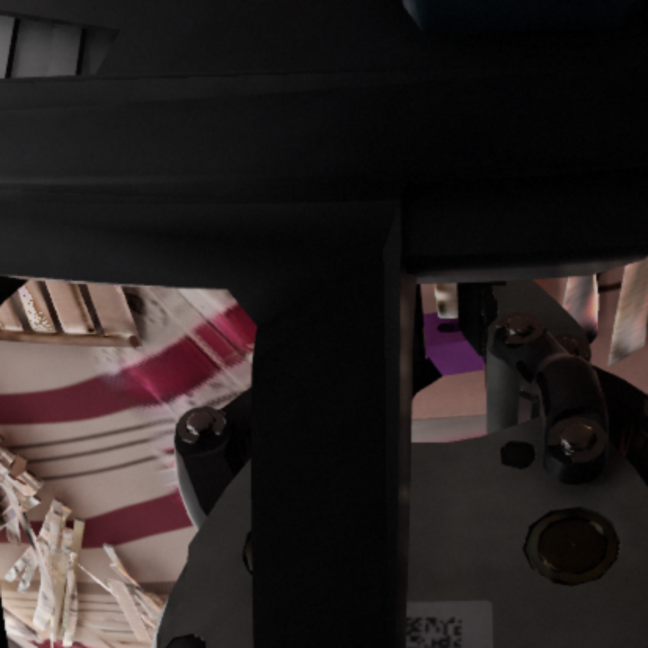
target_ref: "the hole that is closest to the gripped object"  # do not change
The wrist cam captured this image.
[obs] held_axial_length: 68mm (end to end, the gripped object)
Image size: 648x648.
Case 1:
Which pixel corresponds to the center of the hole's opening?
(453, 326)

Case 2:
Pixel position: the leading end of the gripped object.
(452, 315)

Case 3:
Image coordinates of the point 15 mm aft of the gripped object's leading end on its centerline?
(451, 289)

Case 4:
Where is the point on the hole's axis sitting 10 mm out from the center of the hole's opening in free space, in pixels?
(453, 310)

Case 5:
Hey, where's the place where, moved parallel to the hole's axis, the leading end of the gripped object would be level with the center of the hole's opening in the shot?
(452, 319)

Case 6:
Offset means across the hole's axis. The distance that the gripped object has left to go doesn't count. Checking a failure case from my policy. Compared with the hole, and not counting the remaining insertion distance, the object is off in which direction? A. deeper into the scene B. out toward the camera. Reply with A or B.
A

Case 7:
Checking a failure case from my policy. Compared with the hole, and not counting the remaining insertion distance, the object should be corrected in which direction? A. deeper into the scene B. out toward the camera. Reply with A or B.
B

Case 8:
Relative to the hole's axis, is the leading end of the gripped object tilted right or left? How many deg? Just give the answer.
right, 0.4°

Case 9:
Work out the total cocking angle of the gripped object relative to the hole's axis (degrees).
0.5°
